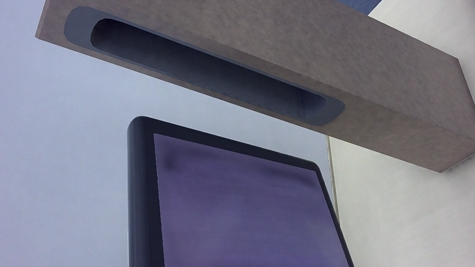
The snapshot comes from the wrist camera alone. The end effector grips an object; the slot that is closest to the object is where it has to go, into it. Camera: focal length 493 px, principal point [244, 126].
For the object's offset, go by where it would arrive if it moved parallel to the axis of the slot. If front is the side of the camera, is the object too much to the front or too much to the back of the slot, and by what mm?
Too much to the back, 29 mm.
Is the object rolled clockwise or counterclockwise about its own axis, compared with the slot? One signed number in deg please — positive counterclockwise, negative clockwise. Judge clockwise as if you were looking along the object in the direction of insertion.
-2
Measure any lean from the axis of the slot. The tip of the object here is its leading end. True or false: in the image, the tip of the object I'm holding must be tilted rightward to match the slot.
True
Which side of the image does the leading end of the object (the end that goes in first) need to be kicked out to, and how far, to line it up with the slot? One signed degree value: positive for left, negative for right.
-9°
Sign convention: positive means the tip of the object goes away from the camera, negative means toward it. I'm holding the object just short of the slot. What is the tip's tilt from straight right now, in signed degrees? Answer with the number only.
8
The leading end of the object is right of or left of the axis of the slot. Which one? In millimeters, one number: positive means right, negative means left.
5
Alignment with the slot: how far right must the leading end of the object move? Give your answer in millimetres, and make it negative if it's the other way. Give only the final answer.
-5
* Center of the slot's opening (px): [218, 74]
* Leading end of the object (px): [230, 144]
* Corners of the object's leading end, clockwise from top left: [136, 110], [316, 159], [305, 171], [127, 126]
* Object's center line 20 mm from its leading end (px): [239, 185]
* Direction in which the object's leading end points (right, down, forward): [-0.17, -0.72, 0.68]
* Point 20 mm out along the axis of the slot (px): [217, 121]
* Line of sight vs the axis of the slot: 48 degrees
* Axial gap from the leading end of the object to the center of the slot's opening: 10 mm
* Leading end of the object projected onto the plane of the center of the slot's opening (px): [230, 124]
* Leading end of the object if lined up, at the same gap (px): [217, 96]
